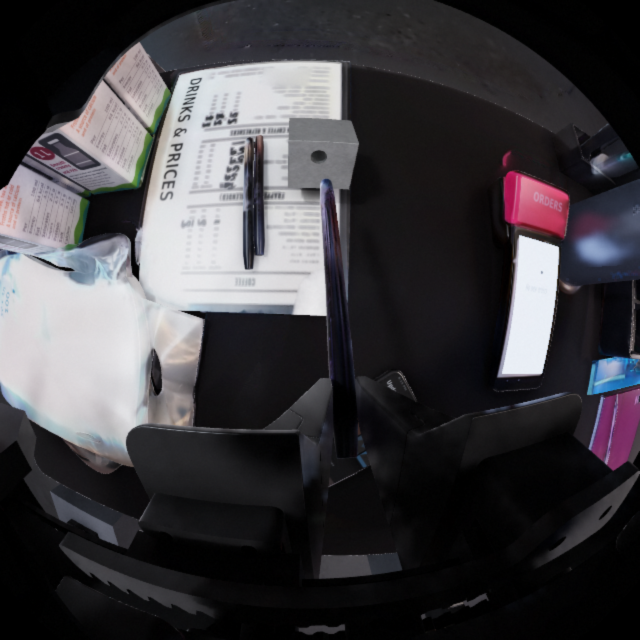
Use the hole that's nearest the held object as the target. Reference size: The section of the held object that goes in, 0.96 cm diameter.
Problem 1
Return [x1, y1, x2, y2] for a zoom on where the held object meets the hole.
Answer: [260, 130, 360, 230]
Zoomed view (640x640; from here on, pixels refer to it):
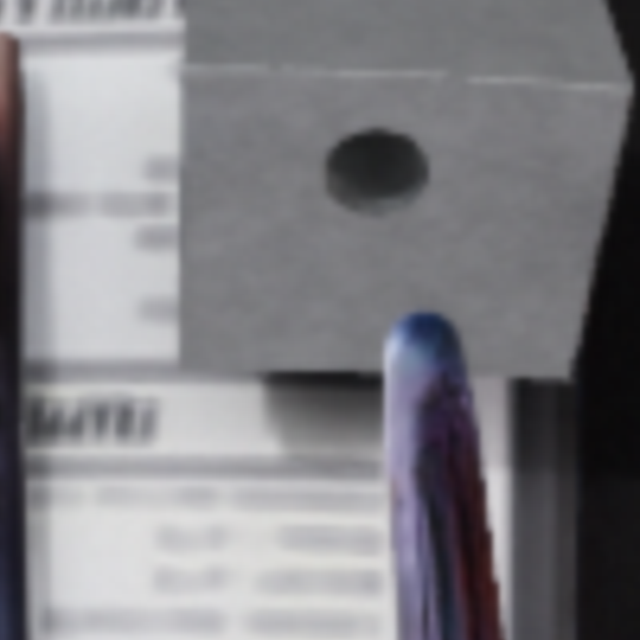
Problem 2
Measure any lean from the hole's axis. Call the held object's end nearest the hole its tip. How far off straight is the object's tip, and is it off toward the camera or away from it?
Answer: 5.7°, away from the camera
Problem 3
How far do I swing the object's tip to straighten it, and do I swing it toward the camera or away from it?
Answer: 5.7°, toward the camera
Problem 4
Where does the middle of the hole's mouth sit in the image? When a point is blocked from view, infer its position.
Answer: (375, 173)
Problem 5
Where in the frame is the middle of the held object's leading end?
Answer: (422, 338)
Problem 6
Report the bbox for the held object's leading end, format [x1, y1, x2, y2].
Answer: [385, 308, 460, 368]
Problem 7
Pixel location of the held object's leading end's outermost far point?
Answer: (426, 368)
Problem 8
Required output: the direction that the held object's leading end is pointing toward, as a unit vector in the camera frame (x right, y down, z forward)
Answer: [-0.04, -0.87, 0.49]
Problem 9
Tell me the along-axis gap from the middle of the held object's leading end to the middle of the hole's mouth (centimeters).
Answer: 3.5 cm
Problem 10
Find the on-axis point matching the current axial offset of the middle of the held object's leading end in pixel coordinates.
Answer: (395, 346)
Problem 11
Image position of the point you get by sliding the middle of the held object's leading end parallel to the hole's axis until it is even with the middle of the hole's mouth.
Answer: (399, 166)
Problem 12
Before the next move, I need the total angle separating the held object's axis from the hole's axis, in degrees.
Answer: 5.8 deg
